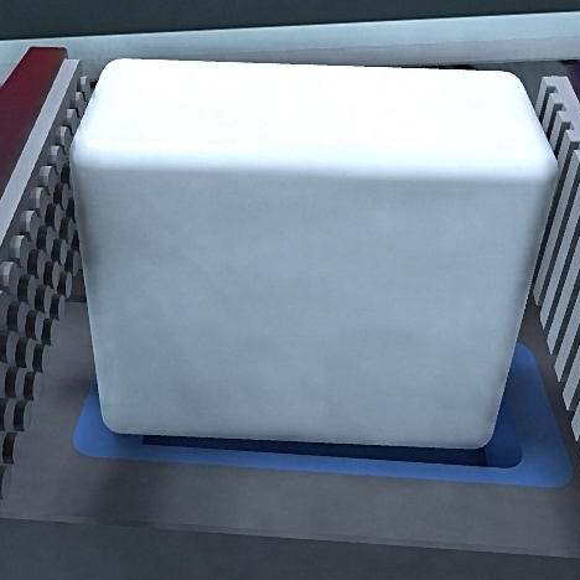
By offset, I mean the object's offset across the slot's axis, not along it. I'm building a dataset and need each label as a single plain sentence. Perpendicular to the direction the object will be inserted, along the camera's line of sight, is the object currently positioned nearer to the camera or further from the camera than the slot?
It is positioned nearer to the camera.

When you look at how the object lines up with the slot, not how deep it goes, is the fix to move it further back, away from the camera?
Yes

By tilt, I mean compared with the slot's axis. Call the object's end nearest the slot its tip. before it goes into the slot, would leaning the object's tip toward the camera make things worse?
no

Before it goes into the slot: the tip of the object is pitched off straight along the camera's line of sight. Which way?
Away from the lens

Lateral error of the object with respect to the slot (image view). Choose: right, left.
Left

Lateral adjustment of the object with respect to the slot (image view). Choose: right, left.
Right
